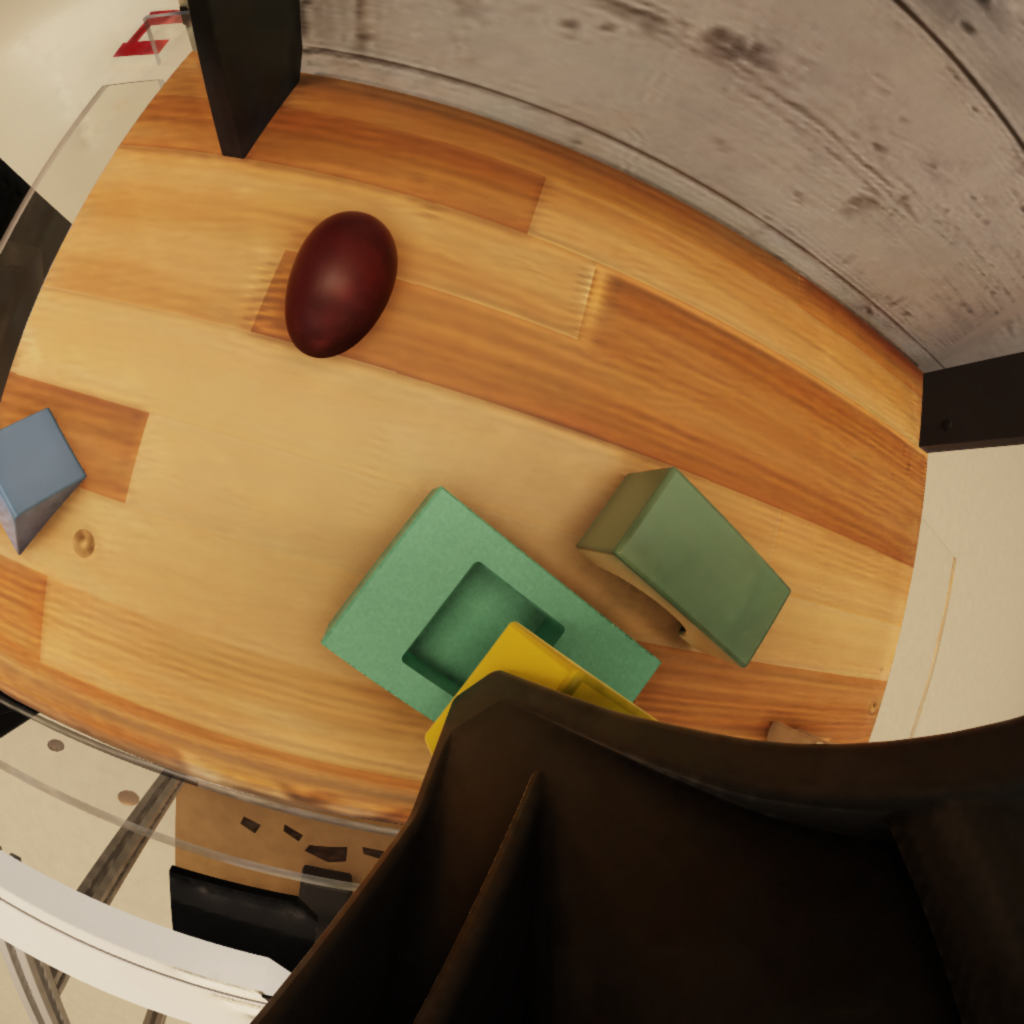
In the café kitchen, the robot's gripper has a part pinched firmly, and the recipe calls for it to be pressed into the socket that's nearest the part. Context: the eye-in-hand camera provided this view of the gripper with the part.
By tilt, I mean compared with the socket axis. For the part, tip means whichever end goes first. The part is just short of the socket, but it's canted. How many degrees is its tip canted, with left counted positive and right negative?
+6°
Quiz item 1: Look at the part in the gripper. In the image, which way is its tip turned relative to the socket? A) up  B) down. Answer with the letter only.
A
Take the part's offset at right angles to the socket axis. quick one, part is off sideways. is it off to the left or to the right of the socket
to the right
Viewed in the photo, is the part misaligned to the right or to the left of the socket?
Right
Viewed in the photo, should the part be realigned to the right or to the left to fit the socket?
Left
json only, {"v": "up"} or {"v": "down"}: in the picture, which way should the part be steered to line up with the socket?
{"v": "up"}
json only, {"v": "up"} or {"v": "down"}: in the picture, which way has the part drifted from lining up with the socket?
{"v": "down"}
